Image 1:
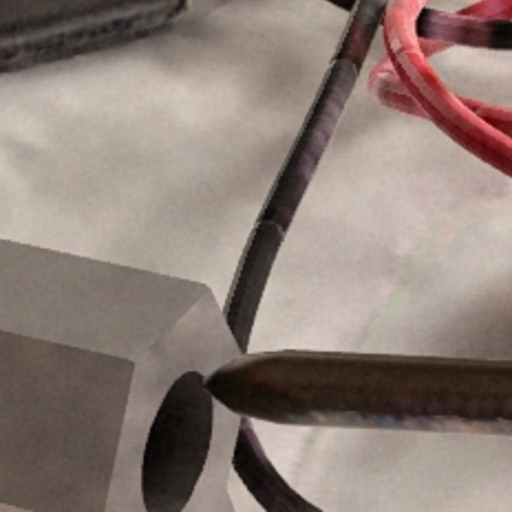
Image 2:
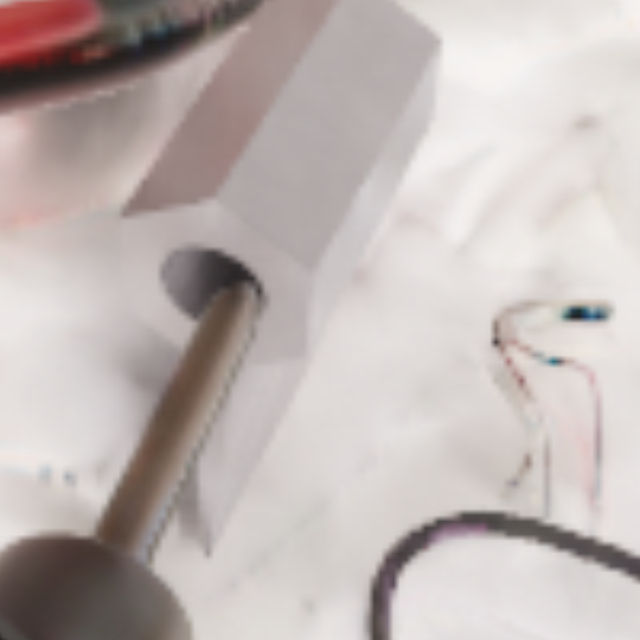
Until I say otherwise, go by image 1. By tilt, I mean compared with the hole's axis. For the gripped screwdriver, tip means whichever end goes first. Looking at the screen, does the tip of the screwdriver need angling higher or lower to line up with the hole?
Higher
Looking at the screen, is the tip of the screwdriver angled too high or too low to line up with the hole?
Too low
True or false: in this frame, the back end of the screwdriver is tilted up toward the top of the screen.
True
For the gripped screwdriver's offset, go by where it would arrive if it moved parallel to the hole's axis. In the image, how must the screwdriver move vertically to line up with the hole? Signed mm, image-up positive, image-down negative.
-5.5 mm
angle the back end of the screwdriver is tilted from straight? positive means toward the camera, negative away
+5.4°
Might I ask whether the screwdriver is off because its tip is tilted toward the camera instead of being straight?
No
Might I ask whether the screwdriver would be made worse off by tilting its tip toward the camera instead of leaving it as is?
No
